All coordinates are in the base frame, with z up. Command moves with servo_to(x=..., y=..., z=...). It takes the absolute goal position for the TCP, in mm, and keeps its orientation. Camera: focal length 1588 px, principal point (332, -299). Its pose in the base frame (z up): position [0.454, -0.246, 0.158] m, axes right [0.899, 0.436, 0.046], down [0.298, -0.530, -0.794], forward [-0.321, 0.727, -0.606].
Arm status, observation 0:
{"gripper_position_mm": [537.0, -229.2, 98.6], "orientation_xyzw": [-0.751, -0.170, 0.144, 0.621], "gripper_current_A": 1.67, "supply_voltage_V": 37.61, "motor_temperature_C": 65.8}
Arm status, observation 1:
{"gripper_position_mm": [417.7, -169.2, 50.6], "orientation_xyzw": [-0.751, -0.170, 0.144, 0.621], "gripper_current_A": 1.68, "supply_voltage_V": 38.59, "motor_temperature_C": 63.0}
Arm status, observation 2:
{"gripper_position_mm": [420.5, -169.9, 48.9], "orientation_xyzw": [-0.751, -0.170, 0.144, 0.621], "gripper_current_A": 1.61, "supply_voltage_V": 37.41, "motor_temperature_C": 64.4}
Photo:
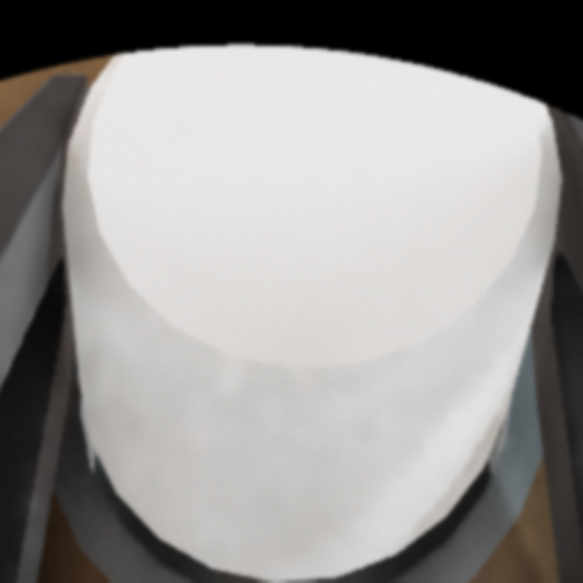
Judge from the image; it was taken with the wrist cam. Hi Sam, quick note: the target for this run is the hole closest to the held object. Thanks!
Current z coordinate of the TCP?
48.9 mm
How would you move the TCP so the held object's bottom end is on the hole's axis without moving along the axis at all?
servo_to(x=420.5, y=-169.6, z=48.9)
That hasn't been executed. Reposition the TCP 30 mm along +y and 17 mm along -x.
servo_to(x=403.5, y=-139.9, z=48.9)
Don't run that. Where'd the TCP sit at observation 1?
[417.7, -169.2, 50.6]
